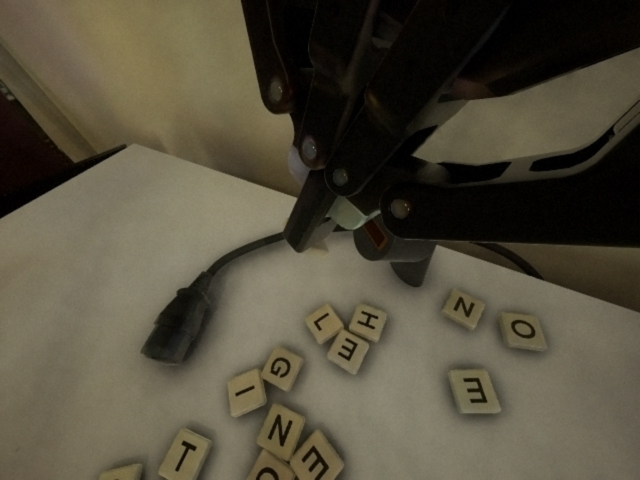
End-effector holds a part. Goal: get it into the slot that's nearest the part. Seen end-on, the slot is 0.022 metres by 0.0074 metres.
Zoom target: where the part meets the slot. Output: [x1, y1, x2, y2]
[300, 190, 400, 290]
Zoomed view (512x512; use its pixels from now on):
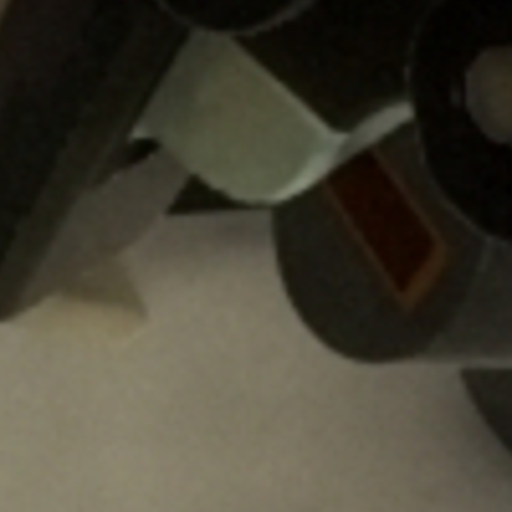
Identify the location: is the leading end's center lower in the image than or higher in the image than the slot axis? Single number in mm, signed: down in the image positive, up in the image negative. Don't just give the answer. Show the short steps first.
Leading end at (107, 266), slot at (371, 200)
Gap along the axis ≈ 33.3 mm
Pushed straight in, it lands at (366, 281)
Its miss has a component of 81.8 px down in the image
Scale that way ≈ 9.05 px/mm
Offset = 81.8 / 9.05 = 9.0 mm
So: 9.0
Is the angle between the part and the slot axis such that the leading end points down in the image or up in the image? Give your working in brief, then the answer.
Leading end at (107, 266)
10 mm back along its center line: (27, 243)
If it were straight, that would be at (15, 261)
The difference has a component of 19.7 px up in the image
At about 10.7 px/mm, that's 19.7 / 10.7 = 1.8 mm
Its tail end leans asin(1.8 / 10) = 10° that way, so its leading end points down in the image
So: down
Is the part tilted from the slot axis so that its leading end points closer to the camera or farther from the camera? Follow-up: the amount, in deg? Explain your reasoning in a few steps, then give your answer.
If it were straight, the part would be seen about 60° from end-on
It's seen about 51° from end-on
Its tail end leans 60 - 51 = 9° closer to the camera, so its leading end points farther from the camera
So: farther, 9 degrees
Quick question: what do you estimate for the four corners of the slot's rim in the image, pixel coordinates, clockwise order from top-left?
(343, 112), (438, 244), (401, 294), (312, 161)
